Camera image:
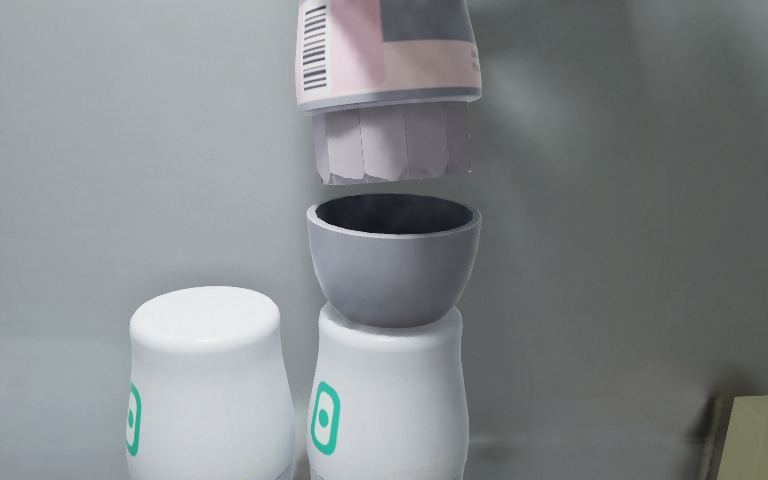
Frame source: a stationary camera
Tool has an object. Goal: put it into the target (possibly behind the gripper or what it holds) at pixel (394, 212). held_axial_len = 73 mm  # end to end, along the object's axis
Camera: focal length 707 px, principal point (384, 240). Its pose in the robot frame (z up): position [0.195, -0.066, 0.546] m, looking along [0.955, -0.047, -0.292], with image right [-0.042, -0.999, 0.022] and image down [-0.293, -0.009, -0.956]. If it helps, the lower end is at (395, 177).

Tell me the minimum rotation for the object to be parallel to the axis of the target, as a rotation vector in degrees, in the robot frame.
[6, -10, 0]
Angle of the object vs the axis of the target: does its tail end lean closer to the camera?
no
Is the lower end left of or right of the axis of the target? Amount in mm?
0 mm
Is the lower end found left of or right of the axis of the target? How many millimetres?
0 mm
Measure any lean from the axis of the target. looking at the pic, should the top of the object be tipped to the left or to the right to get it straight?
right
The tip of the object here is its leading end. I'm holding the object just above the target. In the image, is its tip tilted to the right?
Yes
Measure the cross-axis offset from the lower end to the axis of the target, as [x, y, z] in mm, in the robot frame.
[-0.1, 0.3, 0.0]
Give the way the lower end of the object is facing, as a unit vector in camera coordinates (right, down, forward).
[0.09, 0.99, 0.13]
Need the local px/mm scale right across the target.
3.3
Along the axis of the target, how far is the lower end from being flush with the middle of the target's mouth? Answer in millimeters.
11 mm
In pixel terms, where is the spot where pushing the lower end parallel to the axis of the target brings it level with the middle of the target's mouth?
(395, 212)
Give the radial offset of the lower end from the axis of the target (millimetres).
0
